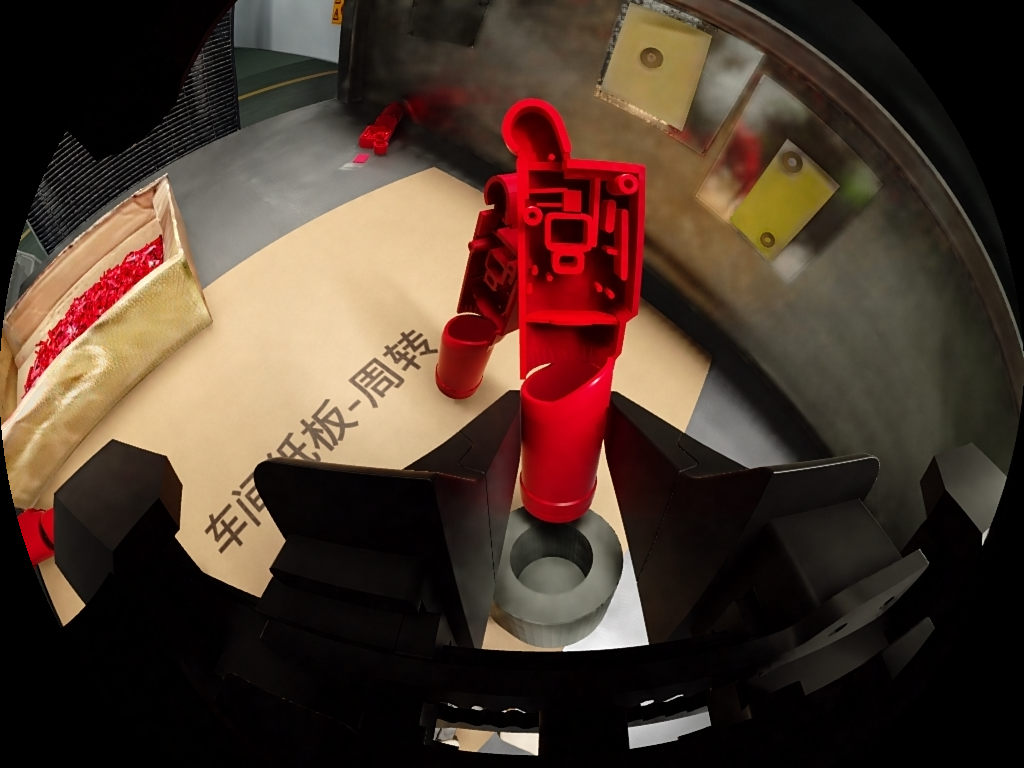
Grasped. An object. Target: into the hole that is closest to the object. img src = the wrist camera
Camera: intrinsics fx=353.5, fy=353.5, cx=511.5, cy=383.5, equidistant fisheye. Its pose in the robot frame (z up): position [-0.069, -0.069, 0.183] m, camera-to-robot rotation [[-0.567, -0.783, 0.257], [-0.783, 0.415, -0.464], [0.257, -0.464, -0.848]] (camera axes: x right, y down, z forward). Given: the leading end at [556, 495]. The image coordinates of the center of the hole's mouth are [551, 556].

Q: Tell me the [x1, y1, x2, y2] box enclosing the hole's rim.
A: [509, 522, 593, 594]

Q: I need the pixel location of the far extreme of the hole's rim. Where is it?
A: [551, 522]

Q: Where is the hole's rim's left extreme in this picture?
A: [509, 556]

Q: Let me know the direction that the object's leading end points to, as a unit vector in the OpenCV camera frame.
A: [0.02, 0.87, 0.49]

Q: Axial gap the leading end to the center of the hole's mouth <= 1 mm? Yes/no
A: No

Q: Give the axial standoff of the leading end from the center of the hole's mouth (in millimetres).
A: 10.9

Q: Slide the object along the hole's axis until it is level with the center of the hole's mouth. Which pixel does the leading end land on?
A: [556, 512]

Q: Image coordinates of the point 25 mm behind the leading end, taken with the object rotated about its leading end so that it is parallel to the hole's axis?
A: [556, 448]

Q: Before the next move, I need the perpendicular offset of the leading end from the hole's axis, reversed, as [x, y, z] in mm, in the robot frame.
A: [-10.9, 14.4, 7.0]

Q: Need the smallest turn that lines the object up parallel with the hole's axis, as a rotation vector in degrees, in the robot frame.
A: [-6, -2, 4]

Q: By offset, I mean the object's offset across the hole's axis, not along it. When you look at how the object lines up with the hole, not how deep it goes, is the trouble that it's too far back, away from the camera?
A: Yes

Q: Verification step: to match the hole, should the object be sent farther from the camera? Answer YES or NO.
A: NO

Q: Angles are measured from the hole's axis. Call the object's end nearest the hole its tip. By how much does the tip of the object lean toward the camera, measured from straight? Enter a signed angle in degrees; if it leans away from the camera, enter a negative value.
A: 6°

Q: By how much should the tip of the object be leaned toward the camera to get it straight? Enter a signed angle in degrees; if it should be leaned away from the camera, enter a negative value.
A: -6°

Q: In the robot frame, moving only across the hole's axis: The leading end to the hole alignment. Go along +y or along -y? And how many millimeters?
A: 14.4 mm +y

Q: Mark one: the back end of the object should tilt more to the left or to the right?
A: left
